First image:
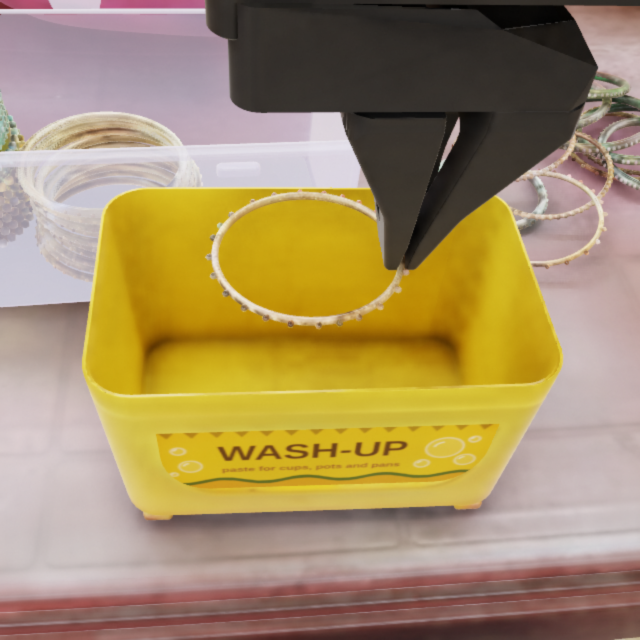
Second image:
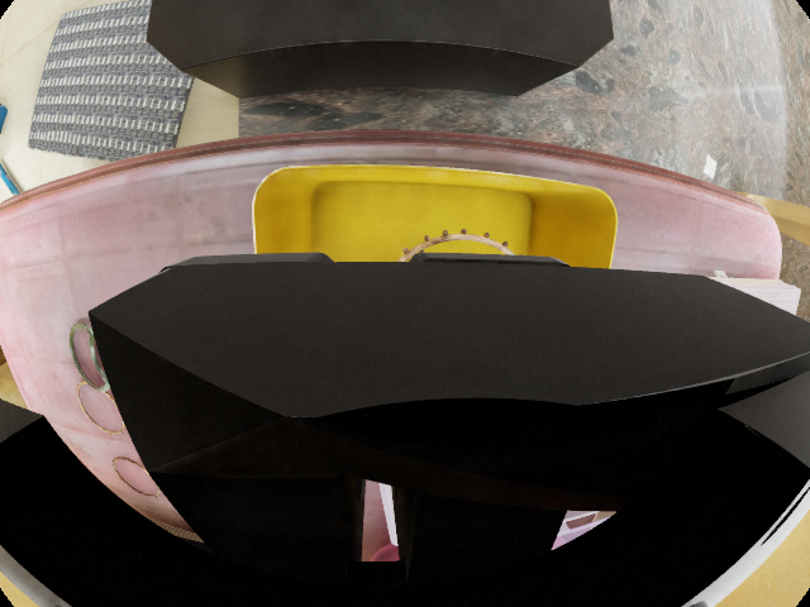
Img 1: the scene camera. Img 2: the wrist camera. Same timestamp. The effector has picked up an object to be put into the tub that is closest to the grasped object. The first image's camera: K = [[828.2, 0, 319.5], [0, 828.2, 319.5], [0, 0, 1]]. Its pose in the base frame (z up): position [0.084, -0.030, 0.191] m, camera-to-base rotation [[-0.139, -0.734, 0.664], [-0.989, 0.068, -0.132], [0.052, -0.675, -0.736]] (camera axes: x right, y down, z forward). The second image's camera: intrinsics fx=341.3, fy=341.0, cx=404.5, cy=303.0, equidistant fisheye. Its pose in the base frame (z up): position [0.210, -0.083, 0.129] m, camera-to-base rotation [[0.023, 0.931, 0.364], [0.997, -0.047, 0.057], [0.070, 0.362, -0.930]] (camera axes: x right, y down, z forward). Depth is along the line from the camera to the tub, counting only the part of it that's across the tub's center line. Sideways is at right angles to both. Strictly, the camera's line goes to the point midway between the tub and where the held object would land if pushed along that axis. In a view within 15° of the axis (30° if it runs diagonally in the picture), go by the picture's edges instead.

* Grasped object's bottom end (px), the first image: (308, 257)
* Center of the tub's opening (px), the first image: (318, 279)
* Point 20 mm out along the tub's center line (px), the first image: (322, 226)
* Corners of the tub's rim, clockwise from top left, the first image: (110, 191), (500, 189), (568, 385), (79, 398)
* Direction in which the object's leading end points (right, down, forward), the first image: [-0.05, 0.69, 0.72]
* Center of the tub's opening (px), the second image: (448, 296)
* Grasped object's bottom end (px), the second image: (456, 316)
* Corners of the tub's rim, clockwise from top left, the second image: (255, 171), (619, 196), (577, 386), (276, 392)
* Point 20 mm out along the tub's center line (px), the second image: (461, 321)
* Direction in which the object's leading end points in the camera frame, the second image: [-0.07, -0.38, 0.92]
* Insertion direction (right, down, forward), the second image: [-0.07, -0.36, 0.93]
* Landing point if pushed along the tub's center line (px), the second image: (454, 311)
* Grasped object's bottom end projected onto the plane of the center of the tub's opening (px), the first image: (307, 266)
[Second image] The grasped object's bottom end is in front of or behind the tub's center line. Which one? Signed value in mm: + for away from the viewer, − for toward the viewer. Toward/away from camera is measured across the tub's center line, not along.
6.1
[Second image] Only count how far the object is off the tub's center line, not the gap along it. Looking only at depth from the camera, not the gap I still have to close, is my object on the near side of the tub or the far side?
It's on the far side.
